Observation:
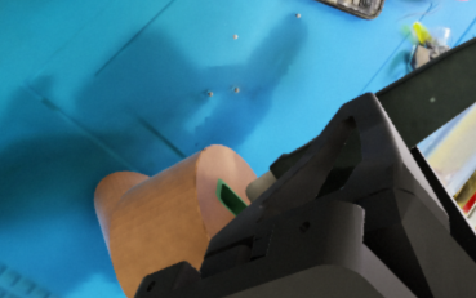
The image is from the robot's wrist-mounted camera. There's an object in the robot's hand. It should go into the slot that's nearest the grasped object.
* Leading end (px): (256, 209)
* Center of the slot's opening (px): (240, 209)
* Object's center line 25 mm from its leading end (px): (303, 178)
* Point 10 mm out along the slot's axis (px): (260, 199)
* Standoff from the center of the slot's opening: 4 mm
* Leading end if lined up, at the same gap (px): (247, 206)
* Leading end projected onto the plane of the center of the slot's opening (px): (248, 213)

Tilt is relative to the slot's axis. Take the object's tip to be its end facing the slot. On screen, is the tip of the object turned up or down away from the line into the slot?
down

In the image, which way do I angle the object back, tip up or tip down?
Tip up

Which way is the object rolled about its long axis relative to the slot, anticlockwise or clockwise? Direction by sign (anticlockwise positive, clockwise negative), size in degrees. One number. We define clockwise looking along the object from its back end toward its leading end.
-22

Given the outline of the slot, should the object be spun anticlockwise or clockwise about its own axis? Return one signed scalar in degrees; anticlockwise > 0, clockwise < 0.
+22

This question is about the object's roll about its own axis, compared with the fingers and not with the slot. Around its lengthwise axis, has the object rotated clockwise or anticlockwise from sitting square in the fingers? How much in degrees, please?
Clockwise, 16°

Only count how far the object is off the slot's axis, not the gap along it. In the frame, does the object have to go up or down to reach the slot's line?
It has to go up in the frame.

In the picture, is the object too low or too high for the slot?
It's too low in the picture.

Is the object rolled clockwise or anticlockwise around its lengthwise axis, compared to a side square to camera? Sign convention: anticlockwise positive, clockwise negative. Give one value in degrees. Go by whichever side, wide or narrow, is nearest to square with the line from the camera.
+17

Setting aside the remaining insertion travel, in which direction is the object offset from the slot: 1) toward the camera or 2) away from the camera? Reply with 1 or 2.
2

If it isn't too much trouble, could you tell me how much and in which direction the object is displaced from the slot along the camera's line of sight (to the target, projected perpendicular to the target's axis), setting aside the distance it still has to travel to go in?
6 mm away from the camera
